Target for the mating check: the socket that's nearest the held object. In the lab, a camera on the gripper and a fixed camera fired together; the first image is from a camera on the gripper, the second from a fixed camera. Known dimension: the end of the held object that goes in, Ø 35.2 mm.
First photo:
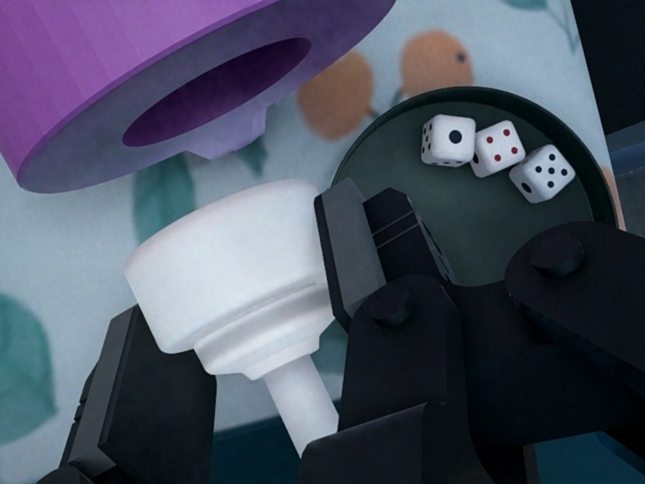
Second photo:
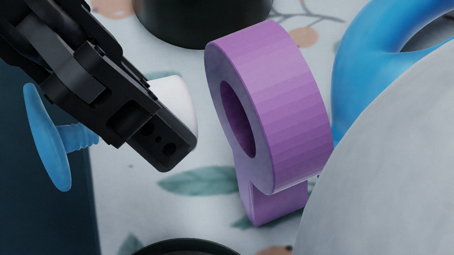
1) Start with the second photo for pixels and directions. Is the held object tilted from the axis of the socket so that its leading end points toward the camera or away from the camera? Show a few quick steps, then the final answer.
If it were straight, the held object would be seen about 79° from end-on
It's seen about 72° from end-on
Its back end leans 79 - 72 = 7° toward the camera, so its leading end points away from the camera
Answer: Away
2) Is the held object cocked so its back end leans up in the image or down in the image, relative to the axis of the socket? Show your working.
Leading end at x=184, y=113
50 mm back along its center line: x=77, y=137
If it were straight, that would be at x=80, y=154
The difference has a component of 17.2 px up in the image
At about 2.29 px/mm, that's 17.2 / 2.29 = 7.5 mm
Its back end leans asin(7.5 / 50) = 9° that way, so its leading end points down in the image
Answer: Up
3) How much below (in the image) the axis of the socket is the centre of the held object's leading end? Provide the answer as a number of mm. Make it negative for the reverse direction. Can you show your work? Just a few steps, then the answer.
Leading end at x=184, y=113, socket at x=237, y=119
Gap along the axis ≈ 21.1 mm
Pushed straight in, it lands at x=226, y=96
Its miss has a component of 25.5 px up in the image
Scale that way ≈ 2.22 px/mm
Offset = 25.5 / 2.22 = 11.5 mm
Answer: -11.5
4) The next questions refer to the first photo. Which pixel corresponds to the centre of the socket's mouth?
x=218, y=94
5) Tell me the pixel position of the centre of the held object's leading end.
x=220, y=227
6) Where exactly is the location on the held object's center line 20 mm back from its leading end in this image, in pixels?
x=271, y=333
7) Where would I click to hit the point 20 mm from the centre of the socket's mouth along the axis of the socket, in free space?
x=273, y=194
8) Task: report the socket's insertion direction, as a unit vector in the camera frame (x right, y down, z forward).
[-0.48, -0.88, -0.02]
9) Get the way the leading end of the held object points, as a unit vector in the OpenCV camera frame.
[-0.44, -0.88, 0.16]
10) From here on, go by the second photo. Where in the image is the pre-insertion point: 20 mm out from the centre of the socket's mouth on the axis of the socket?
x=197, y=135
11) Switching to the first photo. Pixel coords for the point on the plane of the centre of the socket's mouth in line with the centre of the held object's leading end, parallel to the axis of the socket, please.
x=160, y=118
